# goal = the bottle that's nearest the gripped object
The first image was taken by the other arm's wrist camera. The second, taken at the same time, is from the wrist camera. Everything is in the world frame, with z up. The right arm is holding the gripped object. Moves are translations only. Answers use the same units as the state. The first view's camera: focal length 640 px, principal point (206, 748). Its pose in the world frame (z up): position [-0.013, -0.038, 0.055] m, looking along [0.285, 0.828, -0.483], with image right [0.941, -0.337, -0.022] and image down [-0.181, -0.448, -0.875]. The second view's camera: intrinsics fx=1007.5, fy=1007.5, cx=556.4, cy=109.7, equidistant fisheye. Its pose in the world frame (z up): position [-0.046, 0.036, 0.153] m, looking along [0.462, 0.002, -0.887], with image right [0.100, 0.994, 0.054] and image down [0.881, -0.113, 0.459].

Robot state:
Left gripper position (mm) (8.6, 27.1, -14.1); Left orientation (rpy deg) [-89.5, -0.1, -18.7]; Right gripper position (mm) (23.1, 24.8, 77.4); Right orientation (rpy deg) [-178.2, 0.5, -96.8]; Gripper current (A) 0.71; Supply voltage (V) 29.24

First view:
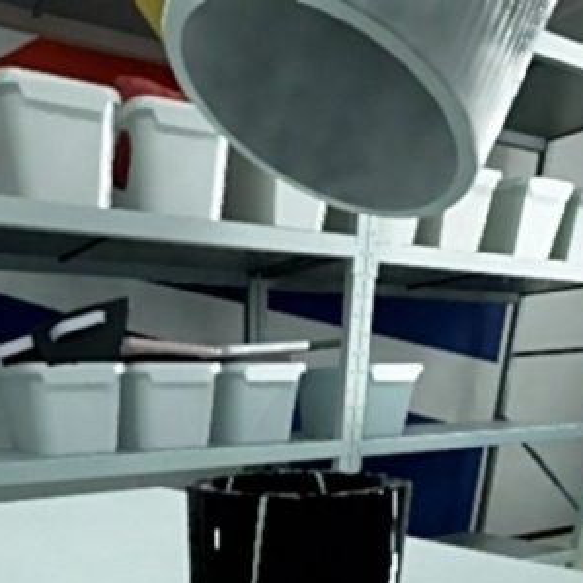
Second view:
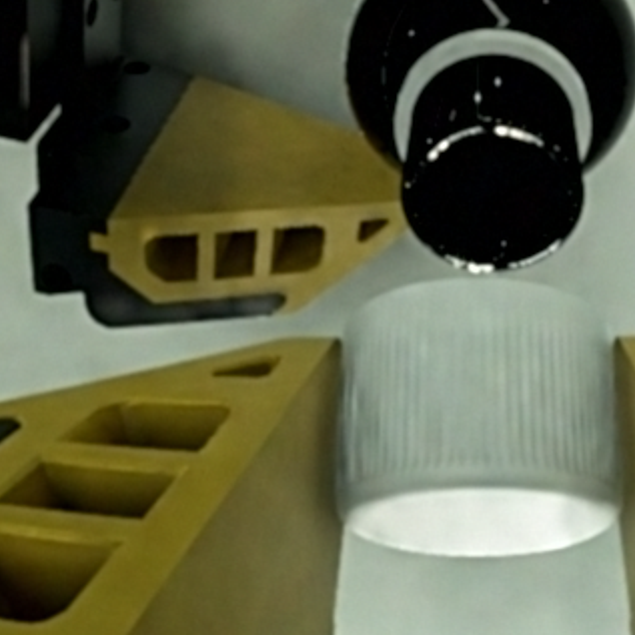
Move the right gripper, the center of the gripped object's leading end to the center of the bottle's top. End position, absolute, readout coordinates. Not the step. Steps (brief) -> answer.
Now at (23.1, 24.8, 77.4)
Move by (0.2, 1.6, -27.6)
x: 23.1 + 0.2 = 23.3
y: 24.8 + 1.6 = 26.4
z: 77.4 - 27.6 = 49.8
Answer: (23.3, 26.4, 49.8)
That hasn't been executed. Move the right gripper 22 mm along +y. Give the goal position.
(23.1, 46.8, 77.4)
